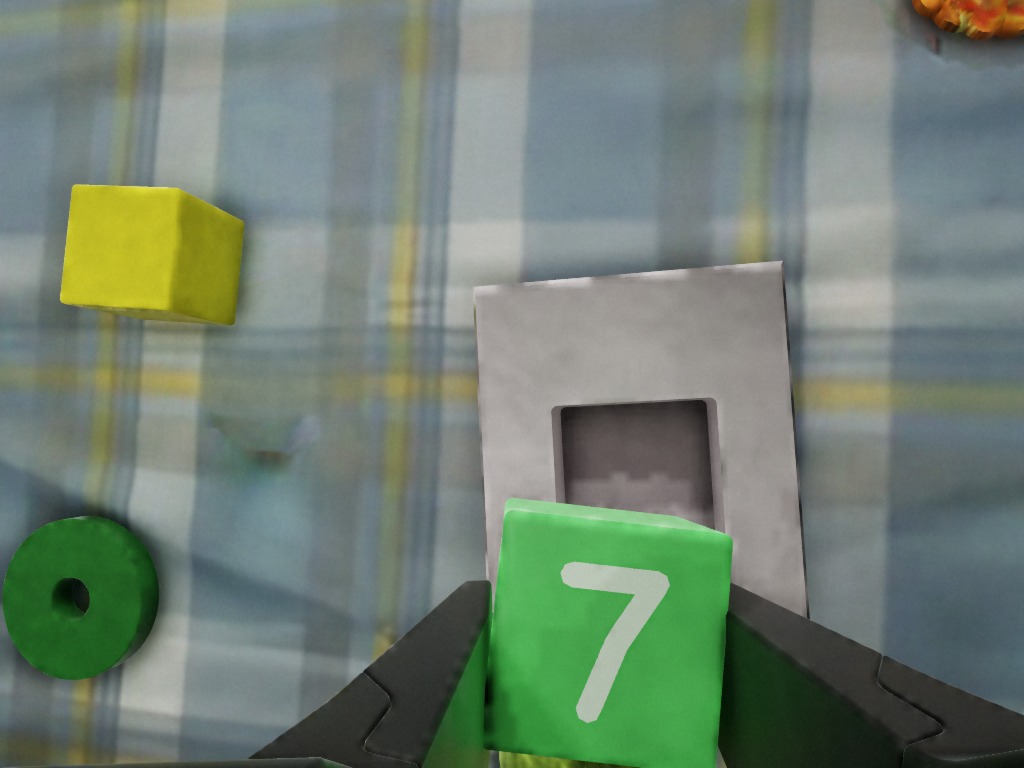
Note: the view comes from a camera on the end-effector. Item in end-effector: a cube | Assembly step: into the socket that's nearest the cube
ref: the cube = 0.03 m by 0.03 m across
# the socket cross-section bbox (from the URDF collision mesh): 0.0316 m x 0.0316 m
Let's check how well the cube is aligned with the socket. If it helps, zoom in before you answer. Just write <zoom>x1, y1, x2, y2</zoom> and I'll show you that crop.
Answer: <zoom>270, 158, 880, 768</zoom>
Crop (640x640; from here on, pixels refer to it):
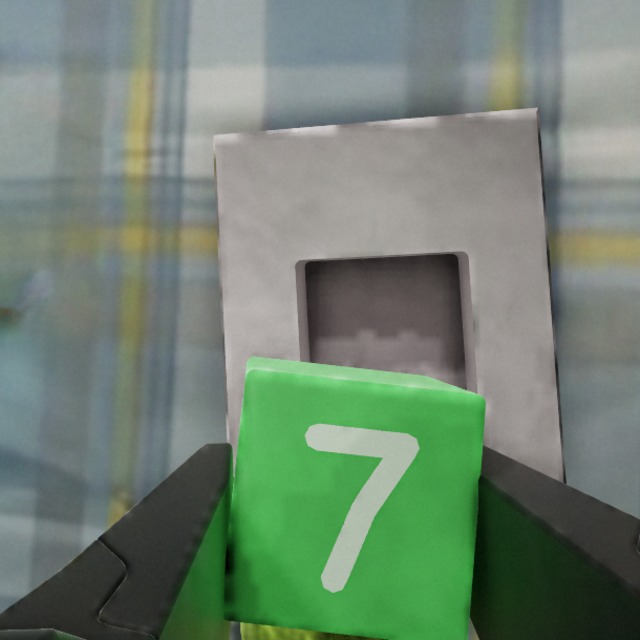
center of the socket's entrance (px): [384, 341]
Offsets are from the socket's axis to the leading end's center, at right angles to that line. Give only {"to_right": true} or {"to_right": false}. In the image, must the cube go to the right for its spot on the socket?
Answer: {"to_right": true}
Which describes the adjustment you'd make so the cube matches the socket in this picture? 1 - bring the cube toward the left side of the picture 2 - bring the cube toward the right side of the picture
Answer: 2
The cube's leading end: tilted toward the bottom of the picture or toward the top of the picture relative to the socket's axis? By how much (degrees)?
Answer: down, 3°
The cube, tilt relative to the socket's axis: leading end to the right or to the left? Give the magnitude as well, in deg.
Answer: left, 10°
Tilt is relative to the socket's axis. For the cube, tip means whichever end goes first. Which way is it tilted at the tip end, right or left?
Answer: left
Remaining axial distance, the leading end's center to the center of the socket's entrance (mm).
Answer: Hard to tell from nearly end-on: probably 11 to 25 mm. A side view would settle it.
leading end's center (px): [329, 459]
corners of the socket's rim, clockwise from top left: [294, 260], [468, 250], [480, 427], [303, 430]
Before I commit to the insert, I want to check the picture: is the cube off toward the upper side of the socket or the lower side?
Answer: It's off toward the lower side in the picture.
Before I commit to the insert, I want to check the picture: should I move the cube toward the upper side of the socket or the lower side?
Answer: Move it toward the upper side in the picture.
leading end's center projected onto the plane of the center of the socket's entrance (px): [335, 435]
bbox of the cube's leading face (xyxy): [226, 355, 430, 566]
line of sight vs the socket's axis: 5°
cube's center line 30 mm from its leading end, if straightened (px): [312, 521]
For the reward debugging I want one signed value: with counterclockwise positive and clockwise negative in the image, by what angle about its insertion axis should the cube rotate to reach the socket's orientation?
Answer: 9°
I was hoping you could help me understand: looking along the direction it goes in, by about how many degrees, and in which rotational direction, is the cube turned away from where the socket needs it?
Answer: 9° clockwise
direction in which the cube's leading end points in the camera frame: [0.00, 0.10, 0.99]
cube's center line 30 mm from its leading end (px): [355, 507]
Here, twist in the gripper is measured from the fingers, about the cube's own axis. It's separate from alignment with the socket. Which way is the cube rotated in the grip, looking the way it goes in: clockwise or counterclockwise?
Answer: clockwise
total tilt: 10°
